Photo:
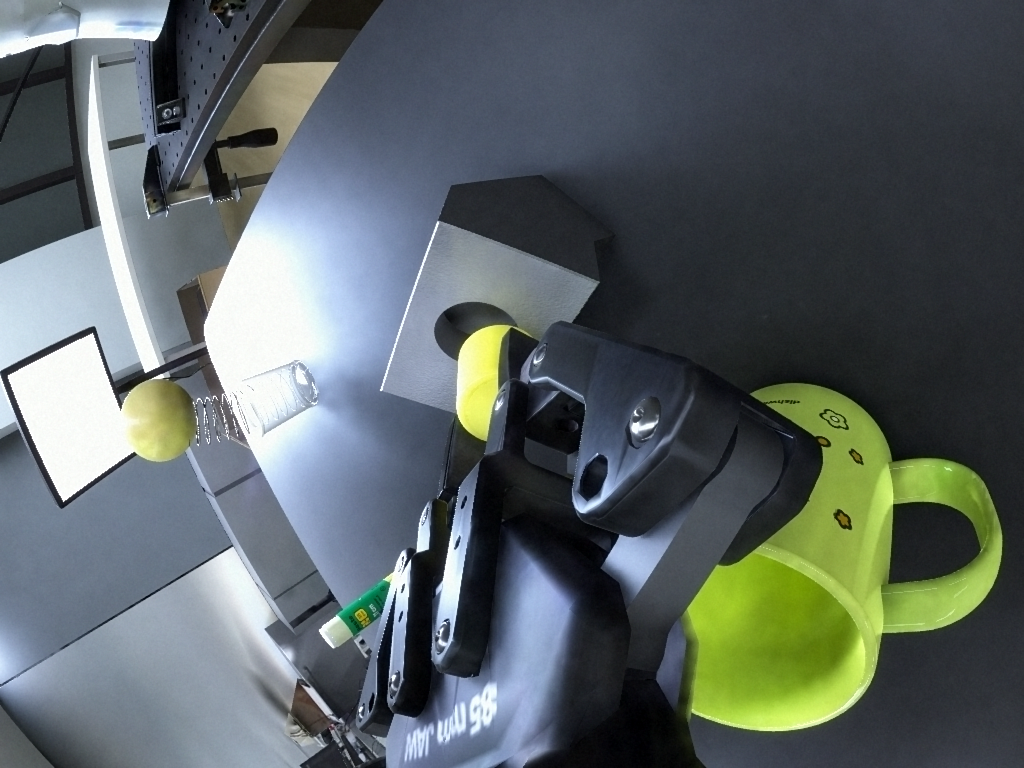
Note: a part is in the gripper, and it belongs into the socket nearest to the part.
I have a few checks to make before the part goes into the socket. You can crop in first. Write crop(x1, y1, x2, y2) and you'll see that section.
crop(410, 270, 610, 470)
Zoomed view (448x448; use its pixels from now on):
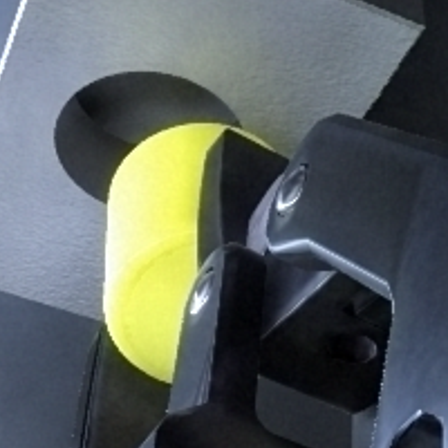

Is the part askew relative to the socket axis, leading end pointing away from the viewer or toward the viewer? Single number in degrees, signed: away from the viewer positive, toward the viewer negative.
+13.6

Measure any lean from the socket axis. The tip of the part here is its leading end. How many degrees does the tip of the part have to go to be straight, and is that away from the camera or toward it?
13.6°, toward the camera

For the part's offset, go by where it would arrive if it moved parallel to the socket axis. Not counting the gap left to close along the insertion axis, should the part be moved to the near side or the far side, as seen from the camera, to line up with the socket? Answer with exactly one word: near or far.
near

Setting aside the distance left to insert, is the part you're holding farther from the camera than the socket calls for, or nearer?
Farther

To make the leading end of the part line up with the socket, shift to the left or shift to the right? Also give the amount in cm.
left, 1.0 cm

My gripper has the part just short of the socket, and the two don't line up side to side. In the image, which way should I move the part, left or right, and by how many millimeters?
Left, 10 mm

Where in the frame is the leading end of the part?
[202, 205]

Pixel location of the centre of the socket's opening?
[149, 147]

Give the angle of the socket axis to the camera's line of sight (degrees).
42.6°

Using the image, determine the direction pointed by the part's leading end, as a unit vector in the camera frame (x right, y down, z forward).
[-0.06, -0.57, 0.82]

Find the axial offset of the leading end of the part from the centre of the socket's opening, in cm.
0.8 cm

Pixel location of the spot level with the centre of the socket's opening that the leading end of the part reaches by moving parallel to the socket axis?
[205, 171]

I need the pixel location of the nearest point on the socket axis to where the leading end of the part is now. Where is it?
[144, 180]
